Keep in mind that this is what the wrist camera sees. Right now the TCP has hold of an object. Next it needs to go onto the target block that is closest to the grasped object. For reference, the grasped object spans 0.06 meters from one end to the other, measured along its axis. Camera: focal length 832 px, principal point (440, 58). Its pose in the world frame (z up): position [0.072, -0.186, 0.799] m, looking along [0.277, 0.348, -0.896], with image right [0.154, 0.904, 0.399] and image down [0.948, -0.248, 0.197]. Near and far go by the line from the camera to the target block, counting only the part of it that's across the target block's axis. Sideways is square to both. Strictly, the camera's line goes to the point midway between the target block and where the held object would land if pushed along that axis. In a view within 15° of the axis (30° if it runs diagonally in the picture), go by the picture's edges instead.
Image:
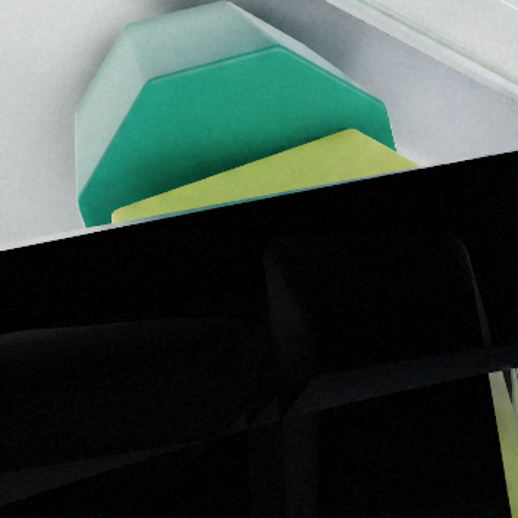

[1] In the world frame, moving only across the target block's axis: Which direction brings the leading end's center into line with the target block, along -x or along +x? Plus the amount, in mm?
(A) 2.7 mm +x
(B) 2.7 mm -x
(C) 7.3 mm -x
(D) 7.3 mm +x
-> C

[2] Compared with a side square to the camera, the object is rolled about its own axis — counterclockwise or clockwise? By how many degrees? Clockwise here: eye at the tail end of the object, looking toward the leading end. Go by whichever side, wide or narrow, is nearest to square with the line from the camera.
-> Clockwise, 24°

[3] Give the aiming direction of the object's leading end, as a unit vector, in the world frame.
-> [-0.01, -0.14, -0.99]

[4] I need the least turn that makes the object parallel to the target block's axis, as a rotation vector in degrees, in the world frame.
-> [8, -1, 0]

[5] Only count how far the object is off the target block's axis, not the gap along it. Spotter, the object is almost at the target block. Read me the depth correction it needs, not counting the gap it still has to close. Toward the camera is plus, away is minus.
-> +6.9 mm

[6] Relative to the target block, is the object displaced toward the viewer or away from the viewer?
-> Away from the viewer

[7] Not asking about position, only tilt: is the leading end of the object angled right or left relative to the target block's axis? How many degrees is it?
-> Left, 8°

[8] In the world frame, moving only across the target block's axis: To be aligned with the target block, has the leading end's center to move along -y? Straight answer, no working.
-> No

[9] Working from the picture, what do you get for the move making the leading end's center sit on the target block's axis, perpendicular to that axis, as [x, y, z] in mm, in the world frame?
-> [-7.3, 0.9, 0.0]

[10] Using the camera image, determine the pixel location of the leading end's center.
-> (266, 279)

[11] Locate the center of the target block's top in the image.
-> (255, 213)

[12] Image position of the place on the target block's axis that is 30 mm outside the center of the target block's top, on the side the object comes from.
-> (325, 339)

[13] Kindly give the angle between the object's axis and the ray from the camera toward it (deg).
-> 32°

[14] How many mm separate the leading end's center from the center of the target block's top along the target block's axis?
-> 2.6 mm

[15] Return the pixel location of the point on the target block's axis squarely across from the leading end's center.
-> (260, 221)

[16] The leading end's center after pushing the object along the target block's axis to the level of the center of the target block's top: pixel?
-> (261, 269)
